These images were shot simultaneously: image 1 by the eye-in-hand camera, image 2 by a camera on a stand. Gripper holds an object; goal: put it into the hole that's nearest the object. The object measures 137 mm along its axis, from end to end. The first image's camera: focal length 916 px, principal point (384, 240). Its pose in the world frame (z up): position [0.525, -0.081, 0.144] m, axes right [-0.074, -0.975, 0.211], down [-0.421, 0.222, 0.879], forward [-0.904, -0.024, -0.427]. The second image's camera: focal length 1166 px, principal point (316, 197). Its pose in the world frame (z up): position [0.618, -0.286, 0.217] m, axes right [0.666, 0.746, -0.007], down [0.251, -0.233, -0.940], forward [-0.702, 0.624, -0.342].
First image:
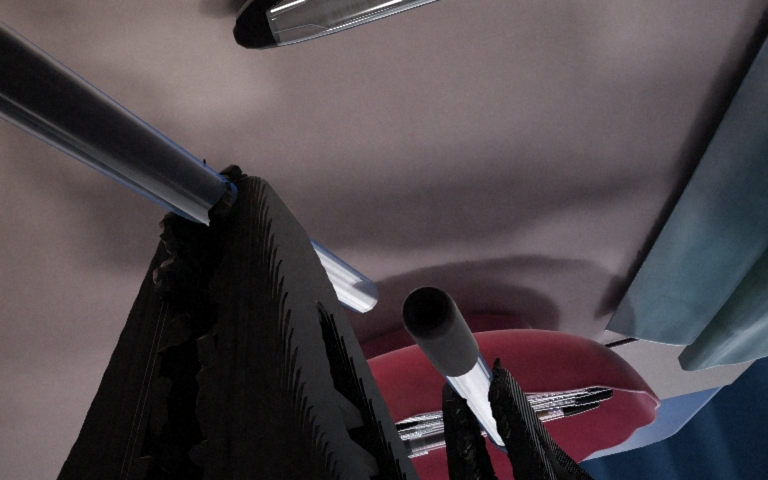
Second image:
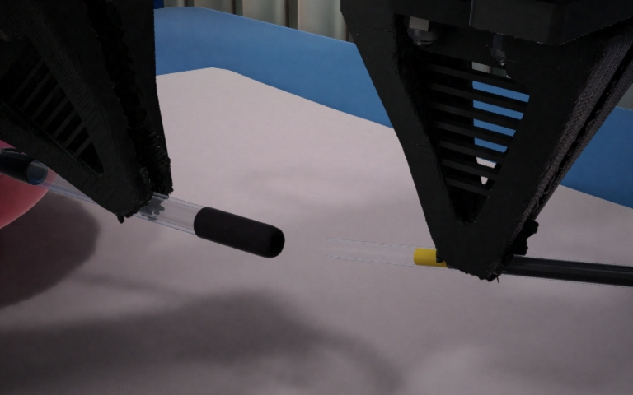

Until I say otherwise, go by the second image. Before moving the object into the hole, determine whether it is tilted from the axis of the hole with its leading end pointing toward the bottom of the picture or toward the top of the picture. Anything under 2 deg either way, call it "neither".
down

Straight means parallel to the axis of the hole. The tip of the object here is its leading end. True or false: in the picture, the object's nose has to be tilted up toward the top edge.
True

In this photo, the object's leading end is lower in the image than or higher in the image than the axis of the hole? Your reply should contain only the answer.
higher

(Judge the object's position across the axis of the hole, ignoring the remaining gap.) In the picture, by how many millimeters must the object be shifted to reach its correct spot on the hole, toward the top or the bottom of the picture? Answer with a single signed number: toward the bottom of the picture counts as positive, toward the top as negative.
+3.5 mm
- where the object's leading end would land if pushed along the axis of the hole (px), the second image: (292, 236)
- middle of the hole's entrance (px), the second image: (275, 243)
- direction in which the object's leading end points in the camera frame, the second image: [-0.80, -0.05, 0.59]
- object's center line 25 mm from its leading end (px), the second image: (399, 254)
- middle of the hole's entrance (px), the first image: (426, 309)
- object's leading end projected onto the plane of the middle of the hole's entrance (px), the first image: (381, 320)
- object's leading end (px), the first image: (361, 295)
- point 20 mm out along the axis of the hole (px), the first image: (396, 263)
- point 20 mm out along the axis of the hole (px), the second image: (331, 263)
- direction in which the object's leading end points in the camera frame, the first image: [0.25, 0.23, 0.94]

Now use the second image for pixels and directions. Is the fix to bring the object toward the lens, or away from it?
Toward the lens, 7.1 mm.

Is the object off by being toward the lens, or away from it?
Away from the lens, 7.1 mm.
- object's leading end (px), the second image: (325, 247)

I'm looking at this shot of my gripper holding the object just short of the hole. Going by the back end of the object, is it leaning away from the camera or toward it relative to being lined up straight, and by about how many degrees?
Toward the camera, 4°

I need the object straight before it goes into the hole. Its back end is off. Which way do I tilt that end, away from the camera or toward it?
Away from the camera.

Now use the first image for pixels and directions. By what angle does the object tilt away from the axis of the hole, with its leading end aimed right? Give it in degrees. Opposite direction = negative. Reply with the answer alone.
-1

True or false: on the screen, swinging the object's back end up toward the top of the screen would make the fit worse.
False

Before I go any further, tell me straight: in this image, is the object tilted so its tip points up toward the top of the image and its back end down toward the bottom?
Yes
